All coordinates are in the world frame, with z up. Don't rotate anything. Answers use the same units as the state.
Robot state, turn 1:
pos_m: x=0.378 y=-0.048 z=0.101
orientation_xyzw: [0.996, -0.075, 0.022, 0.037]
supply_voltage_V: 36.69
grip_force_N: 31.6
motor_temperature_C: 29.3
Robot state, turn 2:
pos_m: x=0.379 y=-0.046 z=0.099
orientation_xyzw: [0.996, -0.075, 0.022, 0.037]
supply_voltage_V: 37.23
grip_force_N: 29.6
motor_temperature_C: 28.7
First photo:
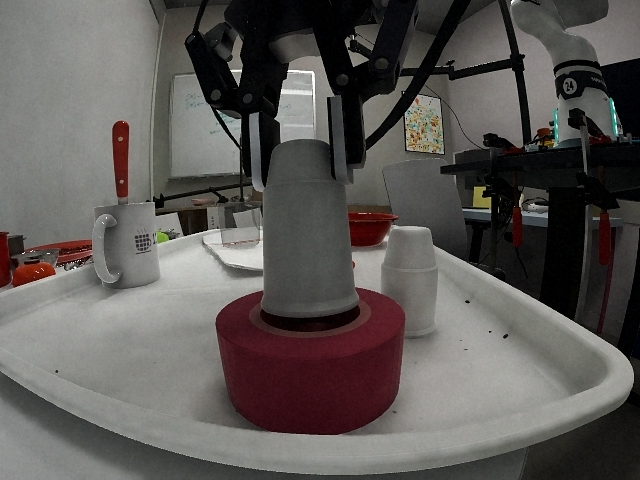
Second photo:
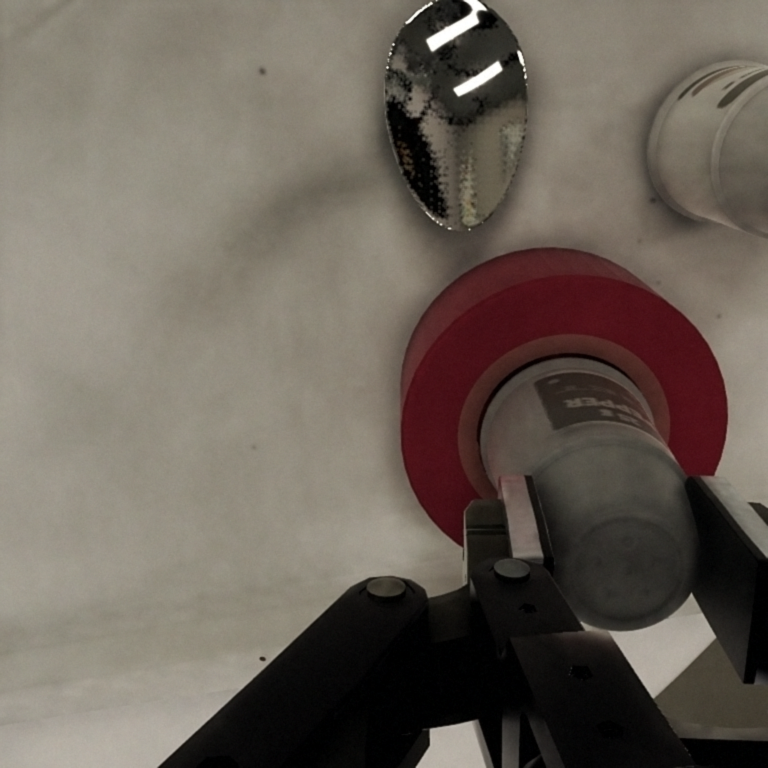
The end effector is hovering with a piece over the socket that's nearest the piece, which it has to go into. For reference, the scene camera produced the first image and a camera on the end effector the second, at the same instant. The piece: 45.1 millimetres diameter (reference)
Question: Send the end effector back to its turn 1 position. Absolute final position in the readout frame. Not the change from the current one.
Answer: x=0.378 y=-0.048 z=0.101
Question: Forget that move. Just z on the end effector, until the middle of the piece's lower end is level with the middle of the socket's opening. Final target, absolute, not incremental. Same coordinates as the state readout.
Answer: x=0.379 y=-0.046 z=0.096
